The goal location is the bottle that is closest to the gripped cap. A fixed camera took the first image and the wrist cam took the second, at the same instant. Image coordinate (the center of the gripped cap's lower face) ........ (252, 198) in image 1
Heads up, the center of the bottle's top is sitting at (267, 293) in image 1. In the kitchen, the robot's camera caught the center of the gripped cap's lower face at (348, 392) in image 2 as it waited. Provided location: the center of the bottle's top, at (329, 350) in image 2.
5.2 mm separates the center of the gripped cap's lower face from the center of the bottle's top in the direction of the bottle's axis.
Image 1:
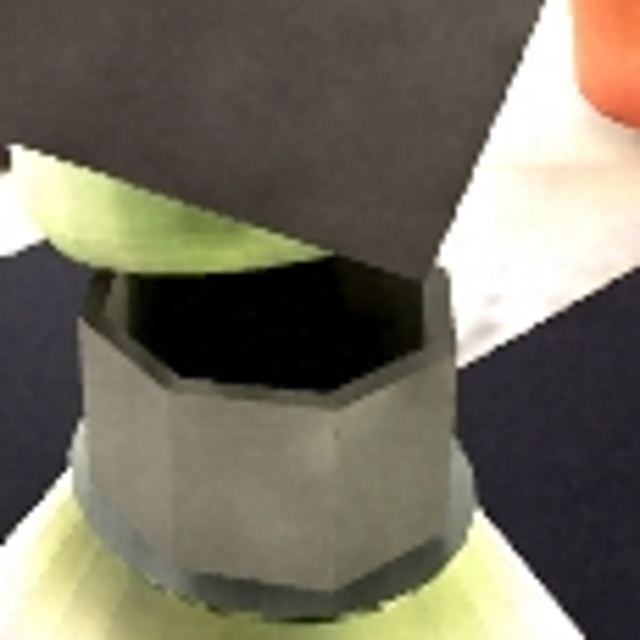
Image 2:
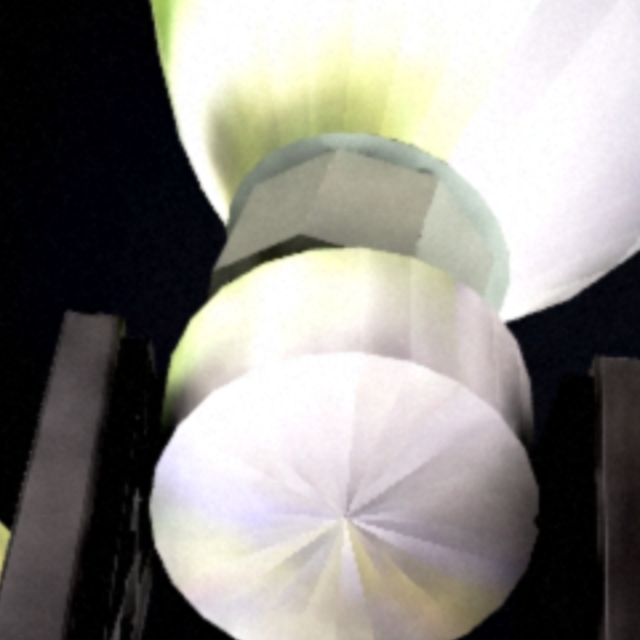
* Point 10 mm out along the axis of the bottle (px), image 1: (267, 149)
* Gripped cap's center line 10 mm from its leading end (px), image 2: (346, 465)
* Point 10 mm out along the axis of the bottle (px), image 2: (298, 431)
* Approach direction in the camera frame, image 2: [0.22, -0.58, 0.78]
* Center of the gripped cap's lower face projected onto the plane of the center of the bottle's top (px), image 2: (362, 351)
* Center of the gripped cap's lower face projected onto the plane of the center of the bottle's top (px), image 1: (253, 269)
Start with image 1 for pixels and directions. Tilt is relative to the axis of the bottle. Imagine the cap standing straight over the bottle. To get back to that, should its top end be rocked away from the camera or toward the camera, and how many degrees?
Toward the camera, 11 degrees.
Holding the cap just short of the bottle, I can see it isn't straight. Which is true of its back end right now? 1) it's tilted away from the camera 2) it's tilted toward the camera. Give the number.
1
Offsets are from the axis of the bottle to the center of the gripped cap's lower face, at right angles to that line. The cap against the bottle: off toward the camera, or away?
away
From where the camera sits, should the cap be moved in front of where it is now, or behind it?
in front
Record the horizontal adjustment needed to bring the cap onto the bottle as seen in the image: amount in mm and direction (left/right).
0.9 mm right
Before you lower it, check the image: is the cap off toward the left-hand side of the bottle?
Yes
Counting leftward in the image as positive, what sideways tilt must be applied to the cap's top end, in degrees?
-10°
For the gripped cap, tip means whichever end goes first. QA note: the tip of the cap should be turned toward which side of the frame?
Left
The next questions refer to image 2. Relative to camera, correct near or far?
Far
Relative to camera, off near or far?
Near
